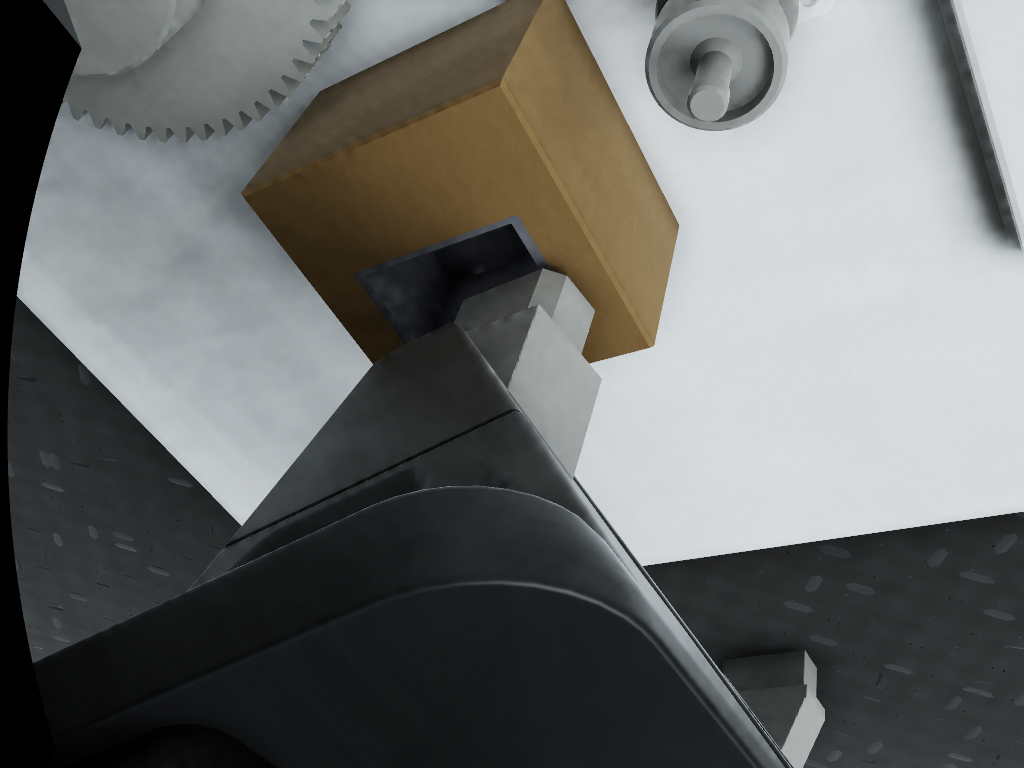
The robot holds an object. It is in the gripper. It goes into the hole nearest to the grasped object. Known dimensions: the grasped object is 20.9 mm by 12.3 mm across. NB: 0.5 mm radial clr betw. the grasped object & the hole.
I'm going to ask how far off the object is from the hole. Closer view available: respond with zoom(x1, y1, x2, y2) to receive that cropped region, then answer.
zoom(210, 10, 800, 600)
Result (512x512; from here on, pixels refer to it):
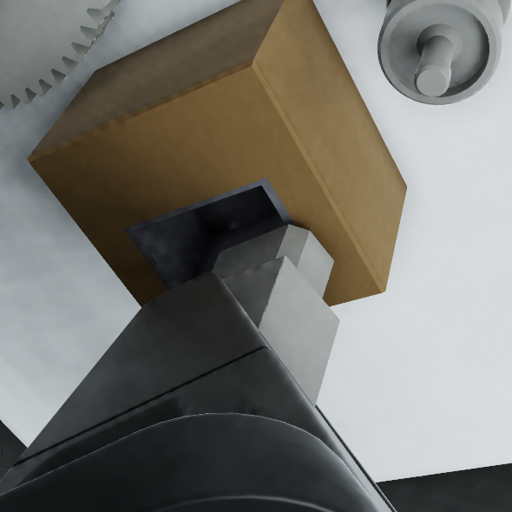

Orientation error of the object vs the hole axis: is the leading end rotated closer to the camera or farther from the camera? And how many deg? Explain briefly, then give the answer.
If it were straight, the object would be seen about 41° from end-on
It's seen about 46° from end-on
Its tail end leans 46 - 41 = 5° farther from the camera, so its leading end points closer to the camera
Answer: Closer, 5°

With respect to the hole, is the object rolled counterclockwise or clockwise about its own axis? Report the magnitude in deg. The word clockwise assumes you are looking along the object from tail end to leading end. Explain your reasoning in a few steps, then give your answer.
Across its leading end, its midline runs from [253, 238] to [287, 277]
Matched to the hole, that would run from [256, 237] to [284, 278]
So it's rolled about 7° counterclockwise
Answer: Counterclockwise, 7°

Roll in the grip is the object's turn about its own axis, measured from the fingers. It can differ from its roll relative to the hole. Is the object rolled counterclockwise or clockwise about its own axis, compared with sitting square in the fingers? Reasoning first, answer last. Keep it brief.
Across its leading end, its midline runs from [253, 238] to [287, 277]
Square in the fingers, that would run from [255, 237] to [285, 278]
So it's rolled about 6° counterclockwise
Answer: Counterclockwise
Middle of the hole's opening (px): [219, 245]
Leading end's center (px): [270, 258]
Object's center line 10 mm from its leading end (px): [251, 309]
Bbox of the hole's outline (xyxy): [133, 185, 307, 297]
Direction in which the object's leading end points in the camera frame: [0.27, -0.72, 0.64]
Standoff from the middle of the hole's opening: 0.9 mm
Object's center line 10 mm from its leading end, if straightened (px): [253, 305]
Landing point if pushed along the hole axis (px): [272, 254]
